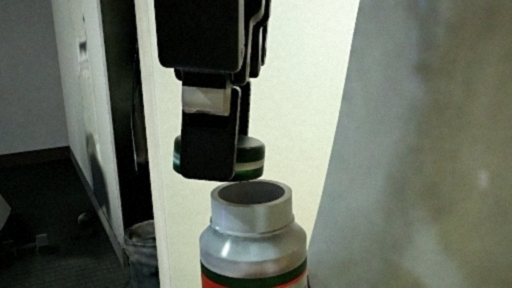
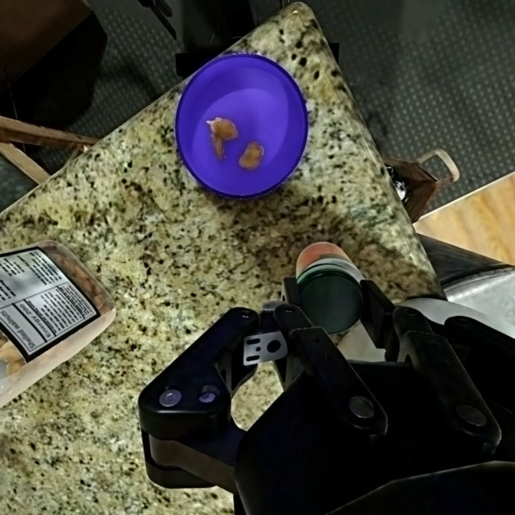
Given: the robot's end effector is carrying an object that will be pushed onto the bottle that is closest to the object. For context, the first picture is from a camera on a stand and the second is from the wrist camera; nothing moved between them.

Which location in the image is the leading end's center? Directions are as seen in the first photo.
[218, 170]

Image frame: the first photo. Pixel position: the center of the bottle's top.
[251, 192]

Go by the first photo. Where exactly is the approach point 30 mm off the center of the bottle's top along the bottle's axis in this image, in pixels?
[249, 128]

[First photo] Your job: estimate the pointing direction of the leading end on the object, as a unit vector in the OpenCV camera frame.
[-0.08, 0.98, 0.18]

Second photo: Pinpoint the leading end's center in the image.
[324, 294]

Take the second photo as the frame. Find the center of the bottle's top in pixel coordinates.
[336, 306]

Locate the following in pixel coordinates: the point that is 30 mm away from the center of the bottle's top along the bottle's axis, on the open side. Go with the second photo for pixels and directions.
[343, 328]

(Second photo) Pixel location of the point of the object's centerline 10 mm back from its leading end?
[328, 302]

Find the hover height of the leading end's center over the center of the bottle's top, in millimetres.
13.5 mm

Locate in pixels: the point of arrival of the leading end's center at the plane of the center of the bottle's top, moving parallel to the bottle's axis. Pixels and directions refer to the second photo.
[322, 286]

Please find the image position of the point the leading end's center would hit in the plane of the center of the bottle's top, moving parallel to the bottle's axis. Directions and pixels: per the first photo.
[219, 199]

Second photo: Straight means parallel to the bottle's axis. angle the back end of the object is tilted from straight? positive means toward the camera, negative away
-7°

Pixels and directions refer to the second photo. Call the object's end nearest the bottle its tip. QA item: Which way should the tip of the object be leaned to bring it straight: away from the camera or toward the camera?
The tip should be leaned 7° away from the camera.

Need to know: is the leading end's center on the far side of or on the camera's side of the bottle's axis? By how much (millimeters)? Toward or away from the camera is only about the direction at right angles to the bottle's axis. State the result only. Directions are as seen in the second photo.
camera's side, 15.6 mm

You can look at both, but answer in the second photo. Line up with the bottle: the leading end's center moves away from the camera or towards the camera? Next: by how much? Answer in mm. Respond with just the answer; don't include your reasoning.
away, 15.6 mm
